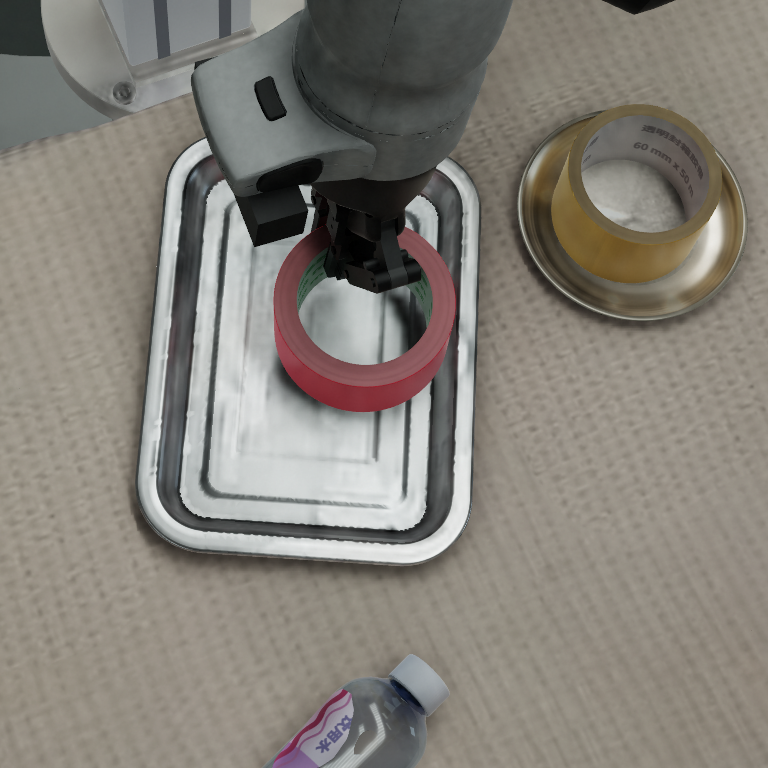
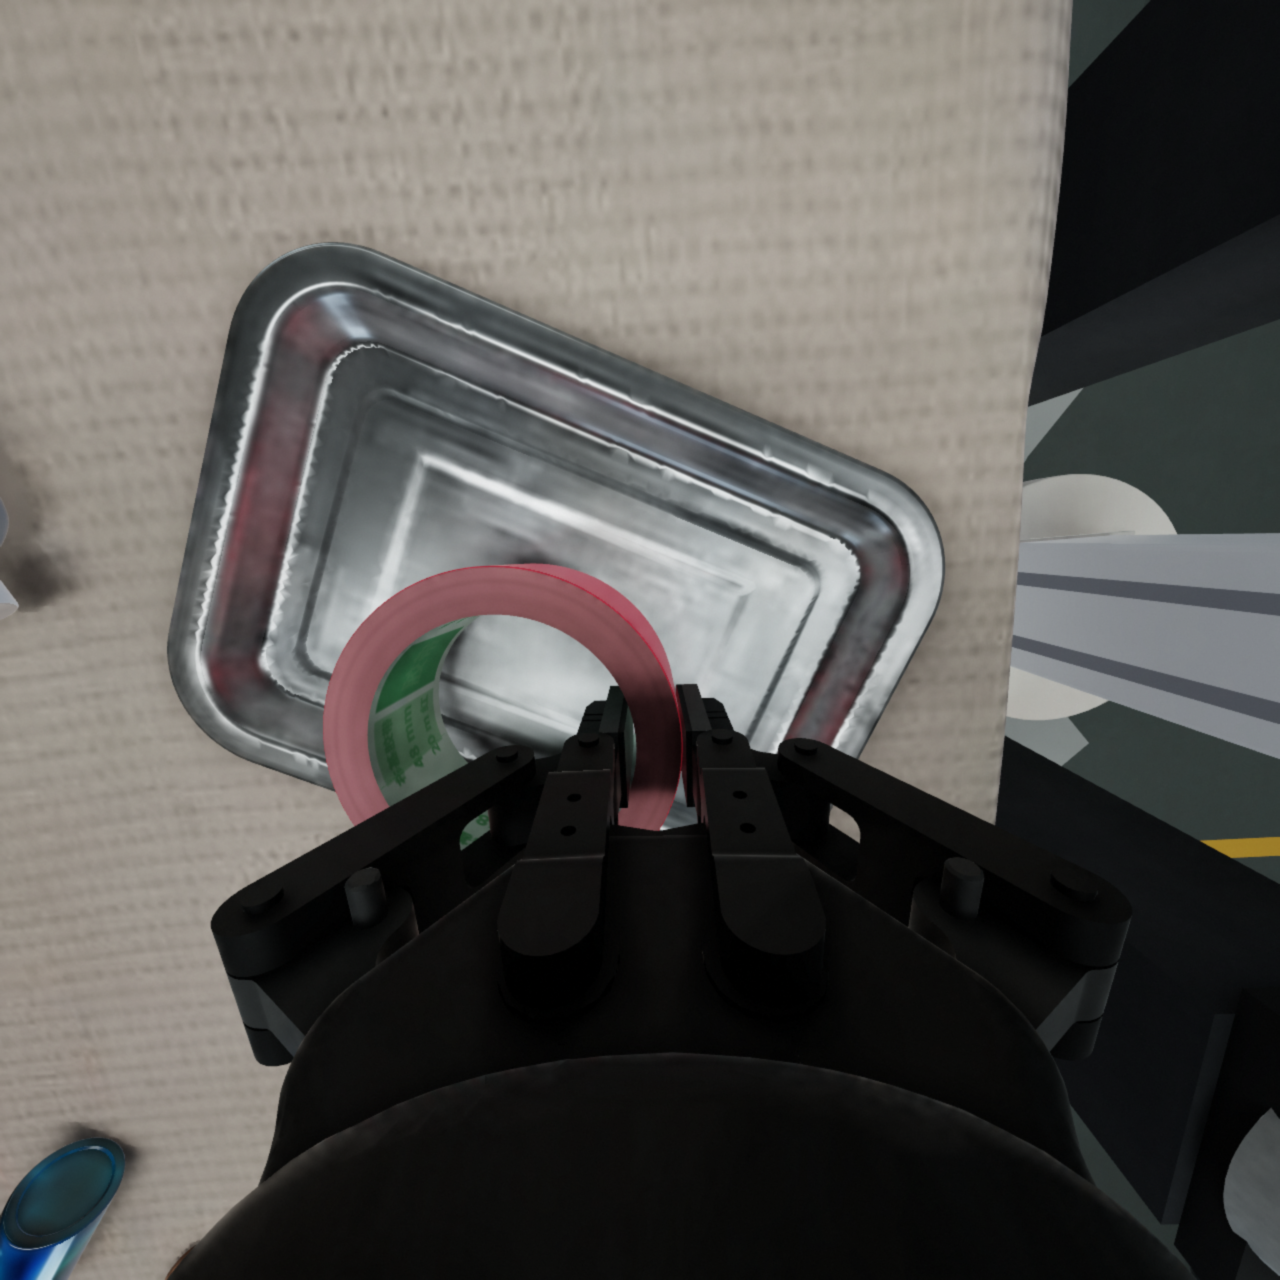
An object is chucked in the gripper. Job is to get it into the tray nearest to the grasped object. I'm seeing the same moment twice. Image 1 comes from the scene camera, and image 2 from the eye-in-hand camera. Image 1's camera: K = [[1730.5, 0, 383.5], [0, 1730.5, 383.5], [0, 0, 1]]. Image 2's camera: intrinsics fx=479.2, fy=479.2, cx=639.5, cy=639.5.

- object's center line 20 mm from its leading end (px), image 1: (363, 316)
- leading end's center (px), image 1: (361, 329)
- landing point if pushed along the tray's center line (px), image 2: (540, 698)
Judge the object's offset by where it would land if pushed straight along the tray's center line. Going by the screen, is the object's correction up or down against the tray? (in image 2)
The correction is up on the screen.
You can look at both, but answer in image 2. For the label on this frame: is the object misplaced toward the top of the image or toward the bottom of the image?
Bottom
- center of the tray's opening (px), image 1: (314, 339)
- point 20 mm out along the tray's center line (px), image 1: (316, 326)
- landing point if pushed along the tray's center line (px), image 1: (361, 330)
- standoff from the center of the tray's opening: 2.6 mm
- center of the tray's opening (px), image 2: (545, 627)
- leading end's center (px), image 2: (539, 700)
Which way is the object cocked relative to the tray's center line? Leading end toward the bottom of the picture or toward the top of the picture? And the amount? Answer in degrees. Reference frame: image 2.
2.0° down
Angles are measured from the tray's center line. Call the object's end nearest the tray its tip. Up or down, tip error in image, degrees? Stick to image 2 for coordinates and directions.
Down 2.0°
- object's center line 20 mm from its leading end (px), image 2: (525, 718)
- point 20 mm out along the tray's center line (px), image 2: (533, 638)
